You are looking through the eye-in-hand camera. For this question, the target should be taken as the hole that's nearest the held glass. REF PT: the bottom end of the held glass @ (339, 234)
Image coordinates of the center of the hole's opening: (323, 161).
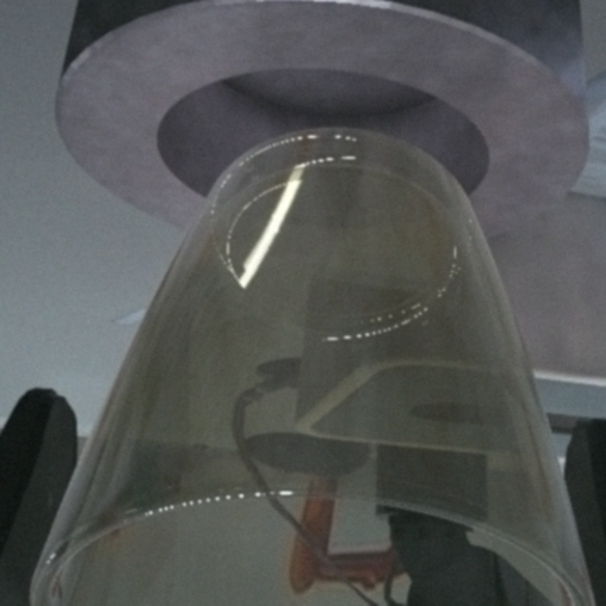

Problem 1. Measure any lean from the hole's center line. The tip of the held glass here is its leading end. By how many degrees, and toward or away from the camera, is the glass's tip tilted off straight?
24 degrees, away from the camera.
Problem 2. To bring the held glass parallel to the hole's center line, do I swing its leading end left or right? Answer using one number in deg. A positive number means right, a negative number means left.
-1
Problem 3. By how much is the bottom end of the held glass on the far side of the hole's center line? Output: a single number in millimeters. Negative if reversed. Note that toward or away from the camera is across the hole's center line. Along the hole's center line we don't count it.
-4
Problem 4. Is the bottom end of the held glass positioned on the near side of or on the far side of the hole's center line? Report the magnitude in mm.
4 mm to the near side
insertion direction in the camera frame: [0.04, -0.90, 0.43]
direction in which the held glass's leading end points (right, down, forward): [0.02, -0.65, 0.76]
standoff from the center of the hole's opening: 19 mm
